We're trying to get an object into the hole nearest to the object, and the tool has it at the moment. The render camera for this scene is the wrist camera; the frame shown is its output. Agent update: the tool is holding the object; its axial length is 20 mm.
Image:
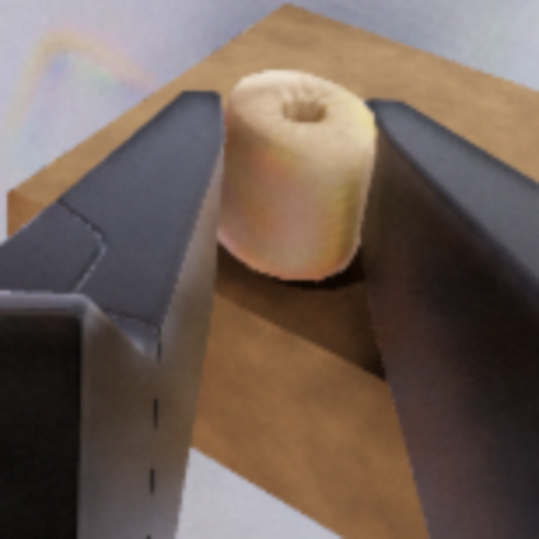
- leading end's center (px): [282, 229]
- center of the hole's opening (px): [296, 246]
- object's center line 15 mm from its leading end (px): [297, 140]
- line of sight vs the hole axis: 51°
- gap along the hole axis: 4.3 mm
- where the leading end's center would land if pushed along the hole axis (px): [278, 261]
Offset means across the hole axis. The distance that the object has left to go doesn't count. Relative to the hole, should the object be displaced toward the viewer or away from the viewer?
Away from the viewer
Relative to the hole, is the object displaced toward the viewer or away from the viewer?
Toward the viewer
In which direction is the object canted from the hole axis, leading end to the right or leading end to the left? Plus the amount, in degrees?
left, 2°
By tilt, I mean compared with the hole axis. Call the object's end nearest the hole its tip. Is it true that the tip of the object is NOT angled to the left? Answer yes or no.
no
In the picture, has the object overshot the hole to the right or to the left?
It has overshot to the left.
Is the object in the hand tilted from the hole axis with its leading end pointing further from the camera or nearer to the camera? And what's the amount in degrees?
further, 16°
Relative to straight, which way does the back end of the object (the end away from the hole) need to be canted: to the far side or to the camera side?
Far side
